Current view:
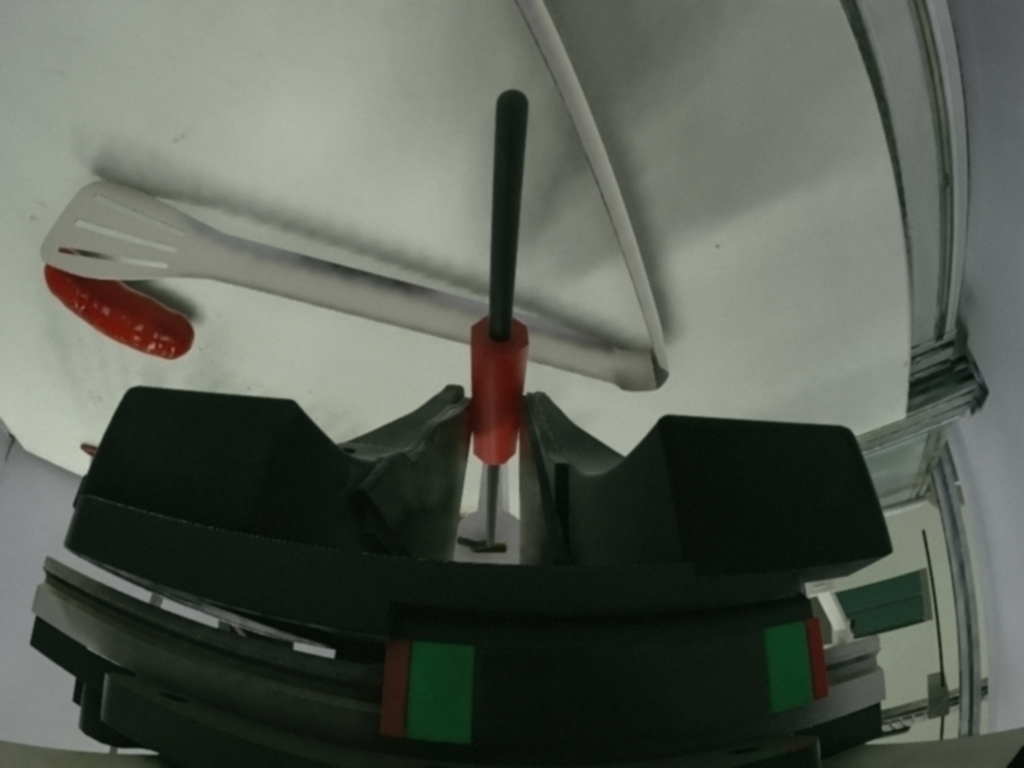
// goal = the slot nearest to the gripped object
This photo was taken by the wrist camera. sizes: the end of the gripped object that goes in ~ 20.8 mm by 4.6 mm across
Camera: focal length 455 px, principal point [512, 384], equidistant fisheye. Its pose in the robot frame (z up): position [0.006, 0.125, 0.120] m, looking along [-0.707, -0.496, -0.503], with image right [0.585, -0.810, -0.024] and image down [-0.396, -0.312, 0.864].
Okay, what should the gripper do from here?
Swing the gripped object's tail end 15 deg to the left and 8 deg toward the bottom of the picture, pivoting on its leading end. Turn it 5 deg clockwise, as seen from its tail end. Shift the gripped object 2.9 mm to the right and 2.0 mm toward the top of the picture. Then push it straight in.

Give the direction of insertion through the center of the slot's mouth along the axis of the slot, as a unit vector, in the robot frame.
[-0.68, -0.74, 0.00]

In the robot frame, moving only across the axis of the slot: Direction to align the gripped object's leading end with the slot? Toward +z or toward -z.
-z

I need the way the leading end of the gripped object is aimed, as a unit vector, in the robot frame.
[-0.83, -0.54, 0.15]

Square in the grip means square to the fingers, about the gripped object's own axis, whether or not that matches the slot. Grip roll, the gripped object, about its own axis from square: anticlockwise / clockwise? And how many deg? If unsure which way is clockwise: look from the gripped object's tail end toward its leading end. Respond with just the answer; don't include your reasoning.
Anticlockwise, 5 deg

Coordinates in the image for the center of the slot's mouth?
[488, 548]

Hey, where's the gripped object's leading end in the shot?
[476, 547]

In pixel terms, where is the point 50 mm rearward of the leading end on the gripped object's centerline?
[475, 514]

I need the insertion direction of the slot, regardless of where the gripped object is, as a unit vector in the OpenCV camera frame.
[0.20, 0.50, 0.84]

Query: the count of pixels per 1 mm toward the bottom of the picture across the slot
1.6

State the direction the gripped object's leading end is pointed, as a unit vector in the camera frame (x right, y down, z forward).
[-0.06, 0.62, 0.78]

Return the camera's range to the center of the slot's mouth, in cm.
28.0 cm

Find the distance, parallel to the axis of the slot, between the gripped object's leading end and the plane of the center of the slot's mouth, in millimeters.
15.3 mm

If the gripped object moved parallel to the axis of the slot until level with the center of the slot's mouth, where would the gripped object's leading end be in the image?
[483, 551]

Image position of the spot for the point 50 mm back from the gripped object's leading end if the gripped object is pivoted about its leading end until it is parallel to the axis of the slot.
[447, 528]
